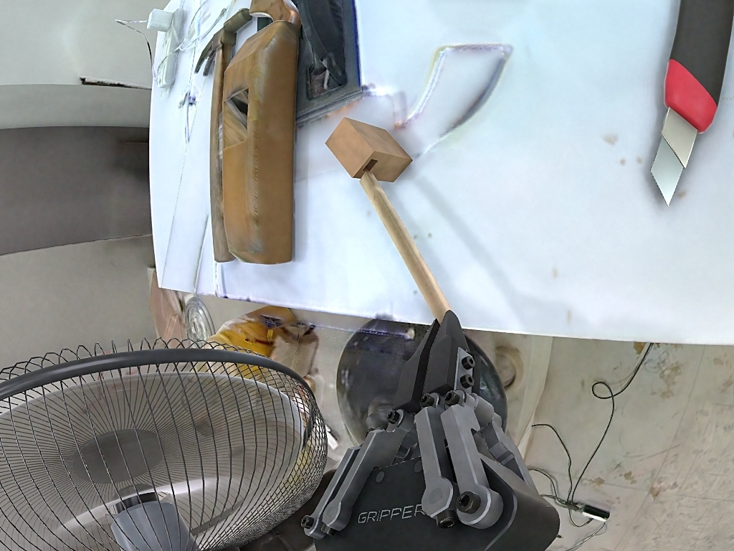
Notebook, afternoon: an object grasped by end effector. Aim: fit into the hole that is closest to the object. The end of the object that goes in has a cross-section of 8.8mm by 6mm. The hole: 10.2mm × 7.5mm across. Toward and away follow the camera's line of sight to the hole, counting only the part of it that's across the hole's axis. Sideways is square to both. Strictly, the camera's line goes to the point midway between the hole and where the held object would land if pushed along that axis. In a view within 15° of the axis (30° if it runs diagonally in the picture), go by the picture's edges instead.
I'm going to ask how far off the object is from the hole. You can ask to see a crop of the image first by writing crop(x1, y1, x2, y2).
crop(310, 120, 410, 220)
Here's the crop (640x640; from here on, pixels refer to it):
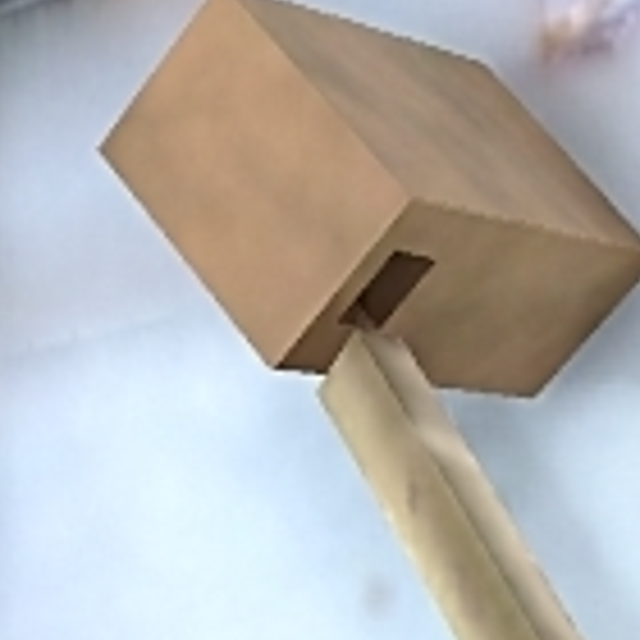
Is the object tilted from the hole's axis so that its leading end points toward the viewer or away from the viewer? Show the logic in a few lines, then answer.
If it were straight, the object would be seen about 62° from end-on
It's seen about 54° from end-on
Its tail end leans 62 - 54 = 8° toward the viewer, so its leading end points away from the viewer
Answer: away
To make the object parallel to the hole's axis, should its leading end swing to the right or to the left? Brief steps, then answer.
Leading end at [357, 363]
30 mm back along its center line: [488, 586]
If it were straight, that would be at [527, 581]
The difference has a component of 32.7 px to the left
At about 10.5 px/mm, that's 32.7 / 10.5 = 3.1 mm
Its tail end leans asin(3.1 / 30) = 6° that way, so its leading end points to the right
Answer: left
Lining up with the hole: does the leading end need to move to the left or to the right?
right
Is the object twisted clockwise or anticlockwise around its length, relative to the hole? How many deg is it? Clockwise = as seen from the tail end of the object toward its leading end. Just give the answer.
anticlockwise, 9°
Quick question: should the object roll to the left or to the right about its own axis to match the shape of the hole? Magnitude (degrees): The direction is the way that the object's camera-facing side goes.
right, 9°
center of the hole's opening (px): [387, 290]
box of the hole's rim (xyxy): [334, 249, 439, 330]
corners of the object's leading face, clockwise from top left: [355, 330], [401, 335], [358, 395], [313, 391]
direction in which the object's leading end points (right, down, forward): [-0.41, -0.83, 0.37]
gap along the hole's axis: 3.7 mm
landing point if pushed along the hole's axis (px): [337, 338]
